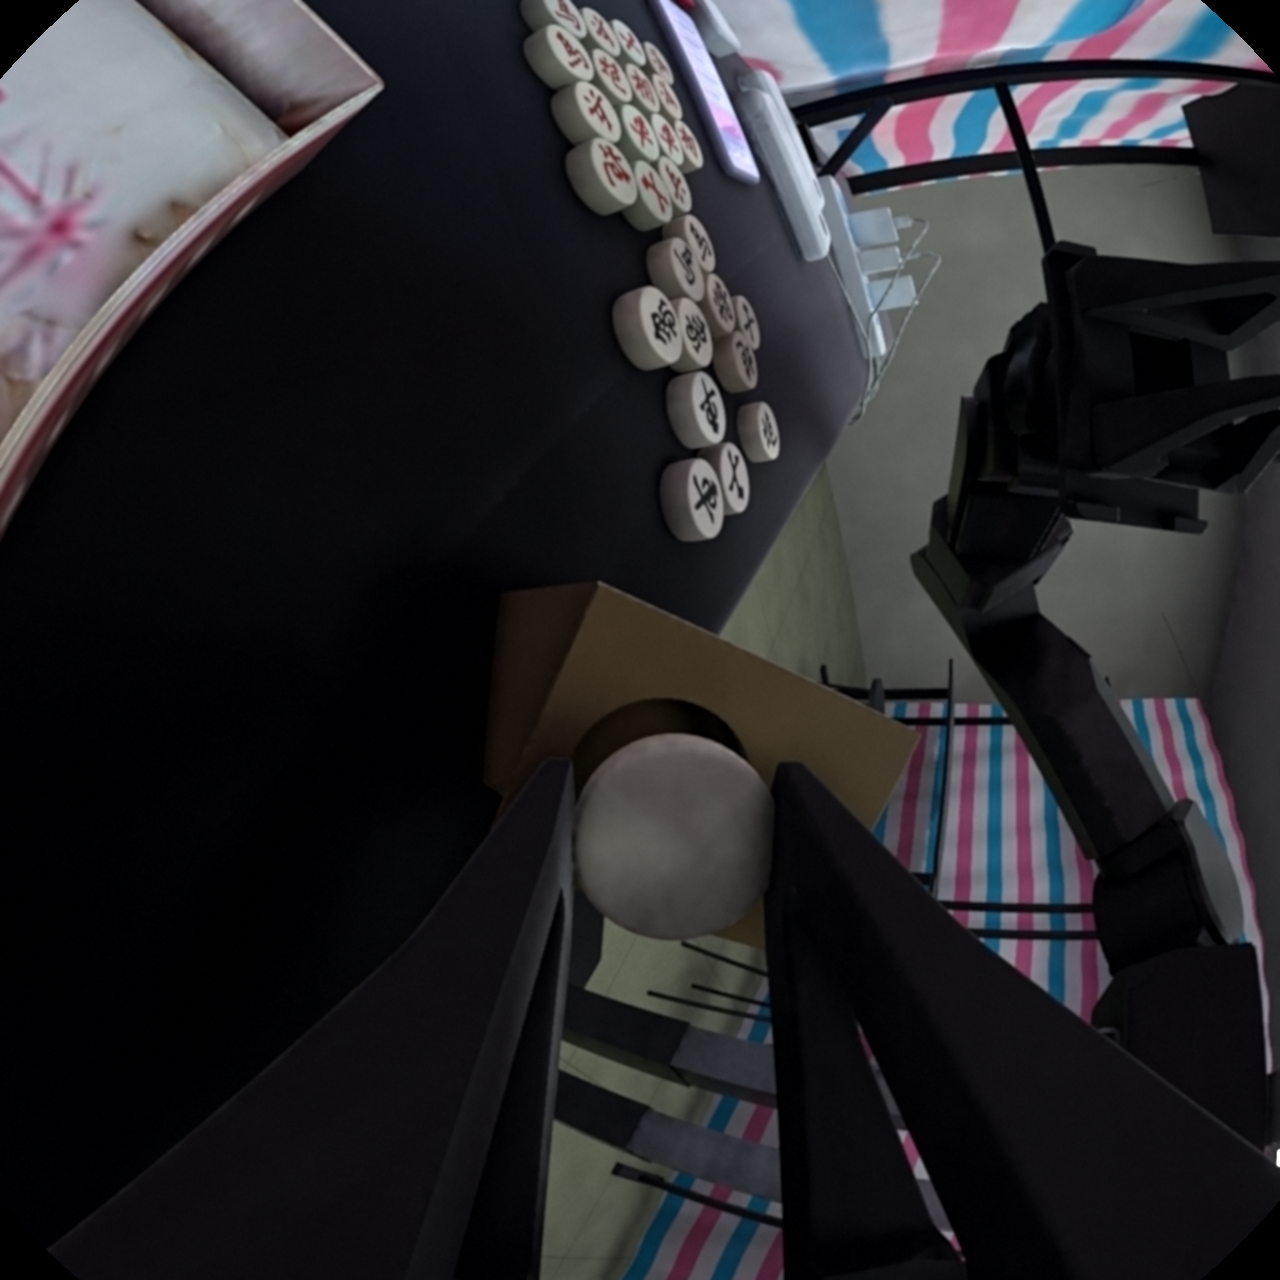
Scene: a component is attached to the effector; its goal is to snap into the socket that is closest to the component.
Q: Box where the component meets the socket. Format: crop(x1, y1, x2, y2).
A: crop(480, 640, 820, 980)
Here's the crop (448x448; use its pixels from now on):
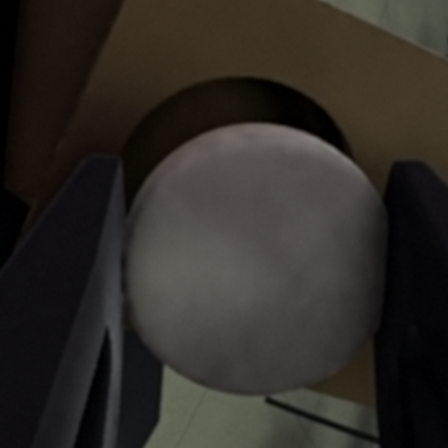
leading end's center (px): (253, 245)
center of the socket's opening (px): (236, 197)
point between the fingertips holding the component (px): (253, 203)
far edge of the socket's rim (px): (266, 301)
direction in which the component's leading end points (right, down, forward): [-0.01, 0.07, 1.00]
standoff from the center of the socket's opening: 4.5 mm
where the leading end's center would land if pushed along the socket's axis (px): (248, 229)
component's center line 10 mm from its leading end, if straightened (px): (265, 288)
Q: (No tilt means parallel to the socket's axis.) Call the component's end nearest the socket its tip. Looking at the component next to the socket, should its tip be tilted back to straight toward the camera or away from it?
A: Its tip should be tilted back toward the camera.
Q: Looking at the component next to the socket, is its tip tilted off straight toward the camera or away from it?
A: Its tip is tilted off away from the camera.
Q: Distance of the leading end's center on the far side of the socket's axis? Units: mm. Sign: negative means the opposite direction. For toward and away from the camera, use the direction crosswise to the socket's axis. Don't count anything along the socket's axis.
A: 4.0
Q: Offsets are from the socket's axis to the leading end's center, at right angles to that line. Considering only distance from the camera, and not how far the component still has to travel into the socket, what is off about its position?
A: It is too far from the camera
